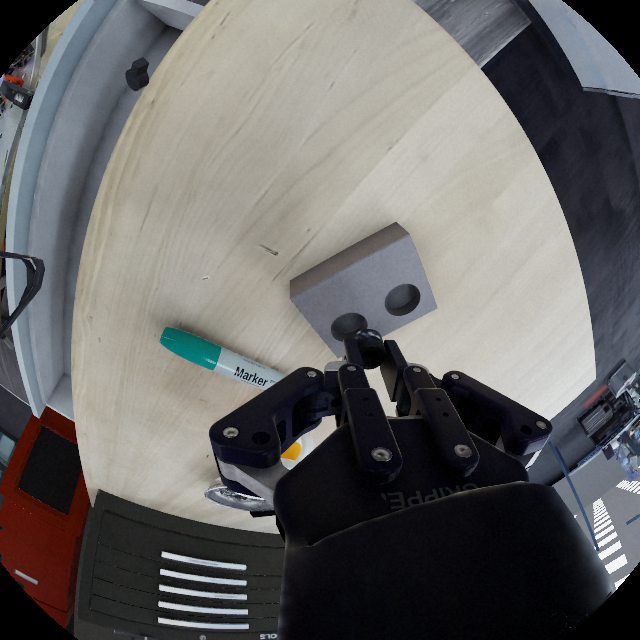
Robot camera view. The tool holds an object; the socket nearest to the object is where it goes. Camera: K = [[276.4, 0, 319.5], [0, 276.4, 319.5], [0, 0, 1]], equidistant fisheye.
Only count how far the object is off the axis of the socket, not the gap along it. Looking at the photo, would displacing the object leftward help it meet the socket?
Yes
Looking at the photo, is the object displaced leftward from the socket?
No
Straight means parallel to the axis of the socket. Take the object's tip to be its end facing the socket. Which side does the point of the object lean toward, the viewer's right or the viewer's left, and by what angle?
The viewer's right, 5°
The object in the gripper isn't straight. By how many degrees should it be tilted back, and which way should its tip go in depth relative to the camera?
7°, tip toward the camera
